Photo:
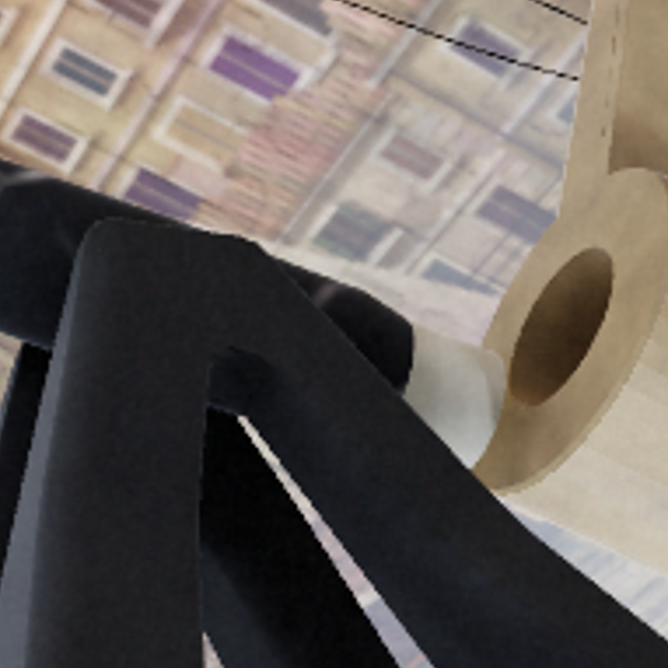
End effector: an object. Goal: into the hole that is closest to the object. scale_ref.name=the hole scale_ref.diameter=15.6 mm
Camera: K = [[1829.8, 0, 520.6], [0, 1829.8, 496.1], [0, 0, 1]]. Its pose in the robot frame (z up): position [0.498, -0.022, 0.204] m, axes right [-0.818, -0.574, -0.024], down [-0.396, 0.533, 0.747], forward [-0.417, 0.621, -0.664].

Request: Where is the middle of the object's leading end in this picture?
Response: (472, 413)

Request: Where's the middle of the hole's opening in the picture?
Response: (559, 327)

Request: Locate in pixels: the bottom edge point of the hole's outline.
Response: (518, 406)

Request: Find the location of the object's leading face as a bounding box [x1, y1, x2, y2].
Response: [439, 351, 505, 475]

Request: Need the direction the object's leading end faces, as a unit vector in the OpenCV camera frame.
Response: [0.85, 0.29, 0.44]

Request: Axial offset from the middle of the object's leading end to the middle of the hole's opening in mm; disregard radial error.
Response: 2.9 mm

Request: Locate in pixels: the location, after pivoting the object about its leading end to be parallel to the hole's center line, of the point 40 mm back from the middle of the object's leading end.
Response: (54, 204)

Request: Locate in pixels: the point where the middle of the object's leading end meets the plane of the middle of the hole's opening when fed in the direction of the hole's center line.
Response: (498, 427)

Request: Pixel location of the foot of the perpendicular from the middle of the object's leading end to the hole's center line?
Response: (533, 312)

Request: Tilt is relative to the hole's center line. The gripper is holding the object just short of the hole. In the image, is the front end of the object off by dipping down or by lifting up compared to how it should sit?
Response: up

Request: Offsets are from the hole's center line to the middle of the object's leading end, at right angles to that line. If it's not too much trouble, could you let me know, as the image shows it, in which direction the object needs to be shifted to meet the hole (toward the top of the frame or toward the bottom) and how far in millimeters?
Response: Toward the top of the frame, 10.3 mm

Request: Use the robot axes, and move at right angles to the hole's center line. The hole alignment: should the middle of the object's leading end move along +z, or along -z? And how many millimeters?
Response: -z, 5.1 mm

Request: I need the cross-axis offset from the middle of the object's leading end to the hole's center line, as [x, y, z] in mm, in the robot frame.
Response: [0.0, -9.2, -5.1]

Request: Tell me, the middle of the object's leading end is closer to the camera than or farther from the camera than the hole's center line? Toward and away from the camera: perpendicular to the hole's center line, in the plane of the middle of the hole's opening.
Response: farther

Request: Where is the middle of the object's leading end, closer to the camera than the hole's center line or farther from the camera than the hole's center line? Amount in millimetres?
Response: farther, 1.9 mm
